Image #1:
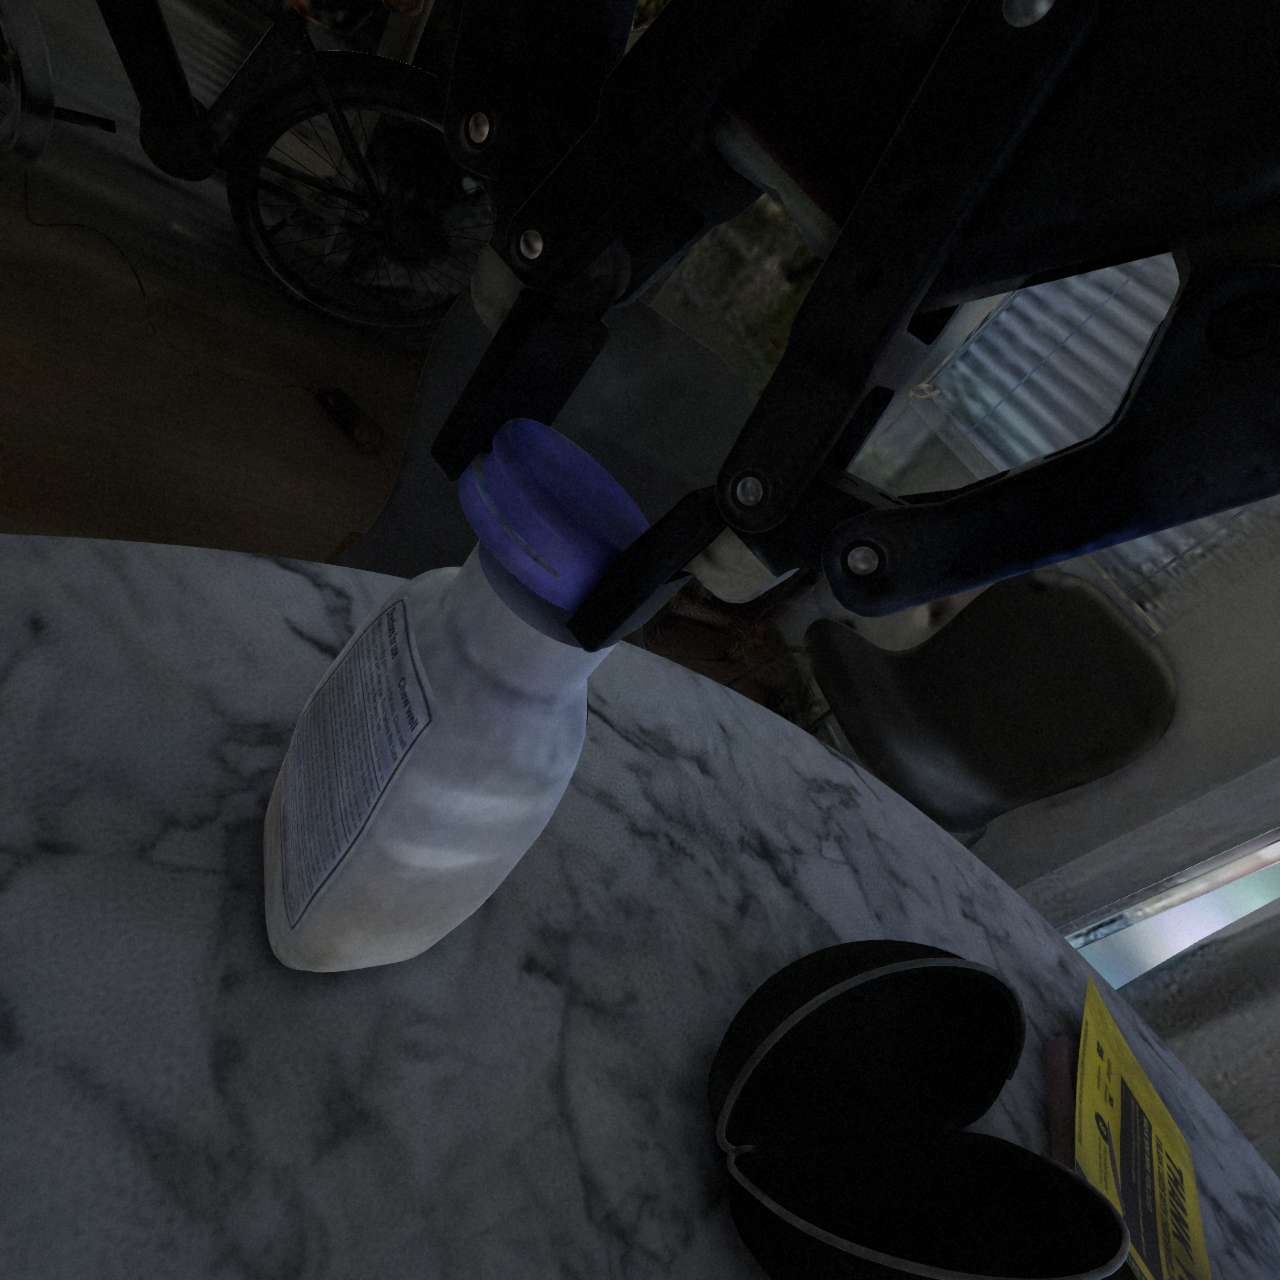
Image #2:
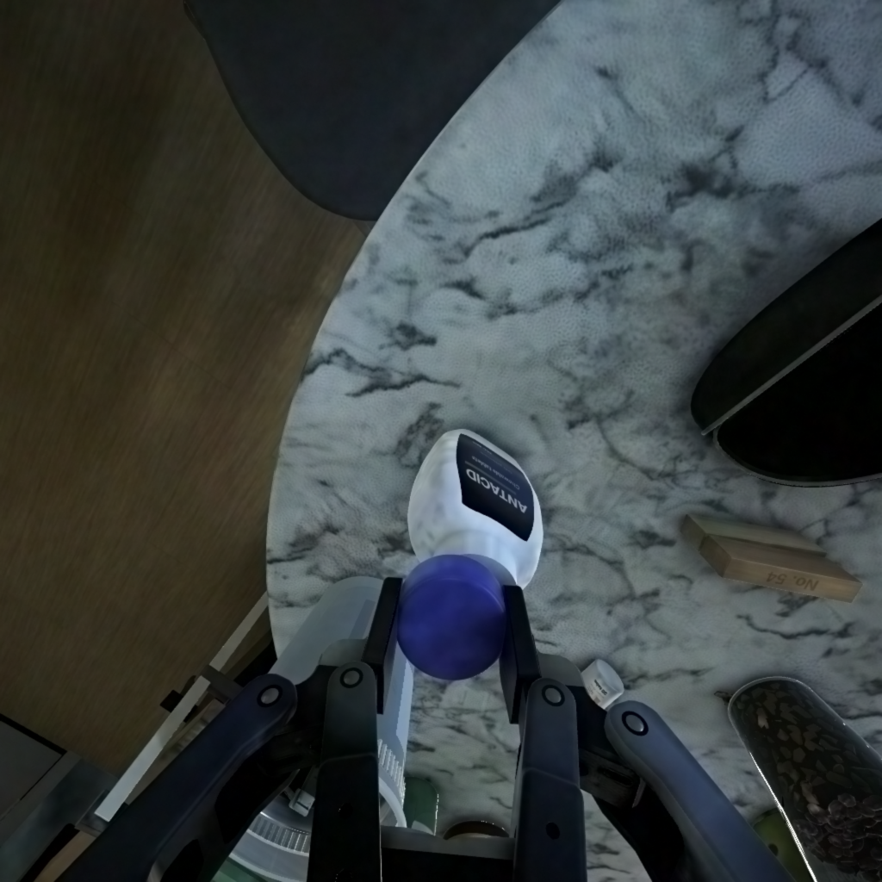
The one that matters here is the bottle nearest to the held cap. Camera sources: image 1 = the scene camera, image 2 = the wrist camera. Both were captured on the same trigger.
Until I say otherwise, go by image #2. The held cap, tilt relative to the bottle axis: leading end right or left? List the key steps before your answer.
Leading end at (451, 604)
10 mm back along its center line: (451, 620)
If it were straight, that would be at (449, 624)
The difference has a component of 1.6 px right
At about 2.87 px/mm, that's 1.6 / 2.87 = 0.6 mm
Its back end leans asin(0.6 / 10) = 3° that way, so its leading end points left
=> left

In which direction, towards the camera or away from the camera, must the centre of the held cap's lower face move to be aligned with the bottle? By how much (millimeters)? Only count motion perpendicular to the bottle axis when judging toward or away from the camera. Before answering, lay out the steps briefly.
Image #2: leading end at (451, 604), bottle at (471, 594)
Image #1: leading end at (540, 541), bottle at (557, 581)
Let g be the gap along the axis, d the offset away from image #2's camera, and s the offset to the right in image #2
s ≈ -7.2 mm
In image #2 it looks 4.0 mm out along the axis: 0.64 g + 0.77 d + 0.03 s = 4.0
In image #1 it looks 4.2 mm out along the axis: 0.84 g - 0.5 d - 0.18 s = 4.2
Solving: g = 4.5 mm, d = 1.7 mm
=> towards, 1.7 mm

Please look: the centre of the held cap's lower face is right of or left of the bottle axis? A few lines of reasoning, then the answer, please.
Leading end at (451, 604), bottle at (471, 594)
Gap along the axis ≈ 4.5 mm
Pushed straight on, it lands at (452, 596)
Its miss has a component of 18.9 px left
Scale that way ≈ 2.62 px/mm
Offset = 18.9 / 2.62 = 7.2 mm
=> left

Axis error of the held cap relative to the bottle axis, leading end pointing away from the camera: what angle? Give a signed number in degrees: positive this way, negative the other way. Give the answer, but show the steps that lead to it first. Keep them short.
If it were straight, the held cap would be seen about 41° from end-on
It's seen about 31° from end-on
Its back end leans 41 - 31 = 10° towards the camera, so its leading end points away from the camera
=> 10

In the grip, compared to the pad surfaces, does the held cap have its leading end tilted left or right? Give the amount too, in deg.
0°
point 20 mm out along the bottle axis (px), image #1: (611, 509)
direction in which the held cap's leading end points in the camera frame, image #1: [-0.68, 0.62, 0.38]
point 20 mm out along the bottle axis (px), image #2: (469, 635)
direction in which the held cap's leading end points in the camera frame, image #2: [0.04, -0.14, 0.99]
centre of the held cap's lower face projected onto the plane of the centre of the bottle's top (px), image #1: (529, 557)

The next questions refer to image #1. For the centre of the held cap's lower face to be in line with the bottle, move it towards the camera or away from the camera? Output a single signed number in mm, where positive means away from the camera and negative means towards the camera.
-1.1
